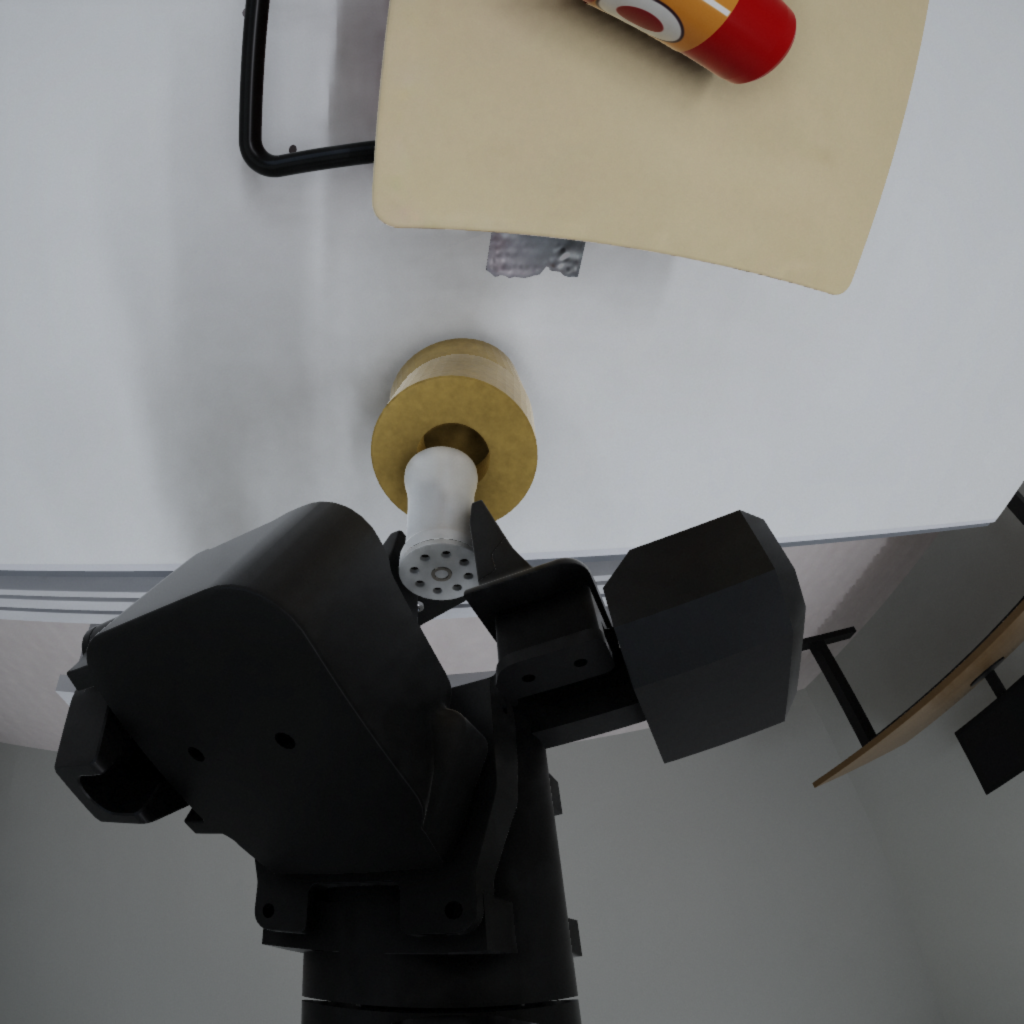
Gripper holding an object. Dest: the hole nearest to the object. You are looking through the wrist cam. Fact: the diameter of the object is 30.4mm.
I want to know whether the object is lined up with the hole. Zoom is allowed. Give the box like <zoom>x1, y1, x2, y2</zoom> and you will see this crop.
<zoom>290, 370, 560, 640</zoom>
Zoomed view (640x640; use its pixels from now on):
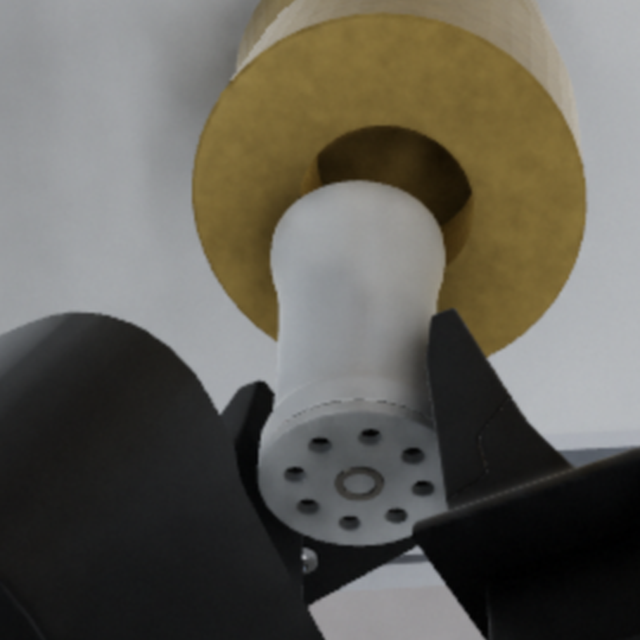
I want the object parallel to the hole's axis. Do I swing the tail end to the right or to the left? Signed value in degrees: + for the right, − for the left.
-9
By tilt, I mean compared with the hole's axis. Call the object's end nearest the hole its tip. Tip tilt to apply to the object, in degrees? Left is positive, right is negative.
-9°
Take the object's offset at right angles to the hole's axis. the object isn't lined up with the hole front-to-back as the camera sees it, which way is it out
back, away from the camera
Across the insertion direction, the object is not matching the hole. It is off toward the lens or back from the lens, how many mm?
Back from the lens, 6.9 mm.
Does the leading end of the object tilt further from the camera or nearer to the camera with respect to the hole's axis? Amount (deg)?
nearer, 11°
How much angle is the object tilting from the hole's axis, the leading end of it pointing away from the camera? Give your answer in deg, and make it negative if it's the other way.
-11
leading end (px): [357, 246]
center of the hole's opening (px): [386, 208]
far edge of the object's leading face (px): [339, 310]
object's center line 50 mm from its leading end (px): [359, 455]
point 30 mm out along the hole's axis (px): [367, 285]
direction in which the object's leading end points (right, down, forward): [-0.10, -0.66, 0.74]
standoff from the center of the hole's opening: 3.7 mm
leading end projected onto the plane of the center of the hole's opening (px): [360, 238]
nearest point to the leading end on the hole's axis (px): [384, 216]
